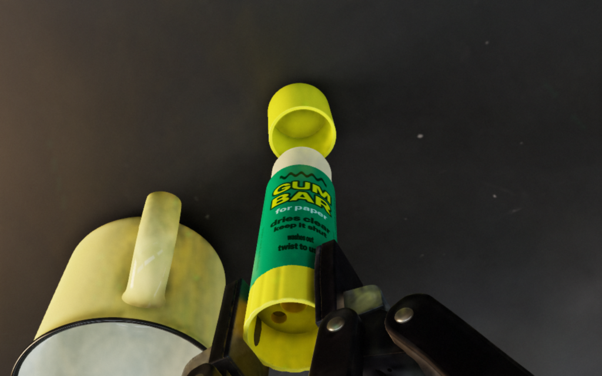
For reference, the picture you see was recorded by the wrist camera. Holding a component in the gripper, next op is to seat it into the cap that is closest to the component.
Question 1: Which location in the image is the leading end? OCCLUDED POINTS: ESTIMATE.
(301, 170)
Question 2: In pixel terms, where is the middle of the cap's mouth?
(302, 137)
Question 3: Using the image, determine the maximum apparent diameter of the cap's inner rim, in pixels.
61 px
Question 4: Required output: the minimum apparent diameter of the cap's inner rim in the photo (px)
53 px
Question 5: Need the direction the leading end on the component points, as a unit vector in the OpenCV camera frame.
[0.03, -0.48, 0.88]
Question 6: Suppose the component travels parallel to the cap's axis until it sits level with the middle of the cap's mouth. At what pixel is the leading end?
(301, 166)
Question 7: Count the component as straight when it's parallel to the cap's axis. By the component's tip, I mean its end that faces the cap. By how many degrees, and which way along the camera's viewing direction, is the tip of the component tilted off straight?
4° away from the camera
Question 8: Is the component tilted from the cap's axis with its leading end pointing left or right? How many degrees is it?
right, 5°
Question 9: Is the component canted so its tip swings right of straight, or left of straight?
Right
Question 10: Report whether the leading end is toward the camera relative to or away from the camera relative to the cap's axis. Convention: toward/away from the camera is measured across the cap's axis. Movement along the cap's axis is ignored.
away
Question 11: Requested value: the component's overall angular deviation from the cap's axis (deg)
6°
